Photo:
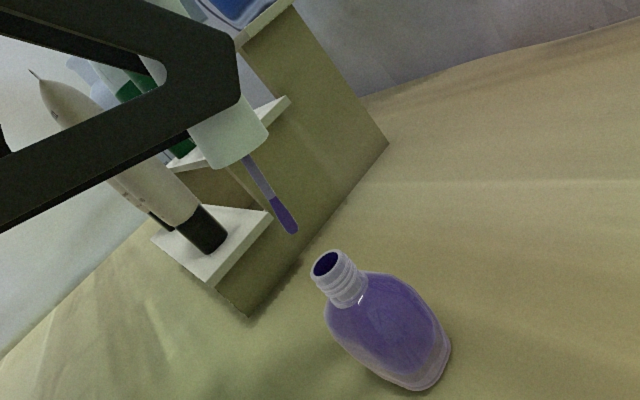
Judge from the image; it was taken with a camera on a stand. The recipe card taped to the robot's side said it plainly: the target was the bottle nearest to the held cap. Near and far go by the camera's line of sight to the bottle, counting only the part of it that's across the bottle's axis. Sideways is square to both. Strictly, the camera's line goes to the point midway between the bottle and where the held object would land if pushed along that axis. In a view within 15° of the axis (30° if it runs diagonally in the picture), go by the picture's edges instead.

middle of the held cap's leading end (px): [294, 231]
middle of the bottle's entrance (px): [325, 263]
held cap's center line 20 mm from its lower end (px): [256, 175]
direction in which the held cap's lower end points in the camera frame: [0.48, 0.79, 0.38]
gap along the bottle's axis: 14 mm
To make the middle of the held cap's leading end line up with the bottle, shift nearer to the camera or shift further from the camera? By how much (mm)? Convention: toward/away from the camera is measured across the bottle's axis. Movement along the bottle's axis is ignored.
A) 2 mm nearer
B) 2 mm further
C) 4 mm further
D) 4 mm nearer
A
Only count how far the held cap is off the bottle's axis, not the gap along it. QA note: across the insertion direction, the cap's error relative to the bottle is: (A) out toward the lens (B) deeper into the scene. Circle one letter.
B
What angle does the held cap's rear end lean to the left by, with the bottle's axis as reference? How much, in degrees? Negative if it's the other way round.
-8.9
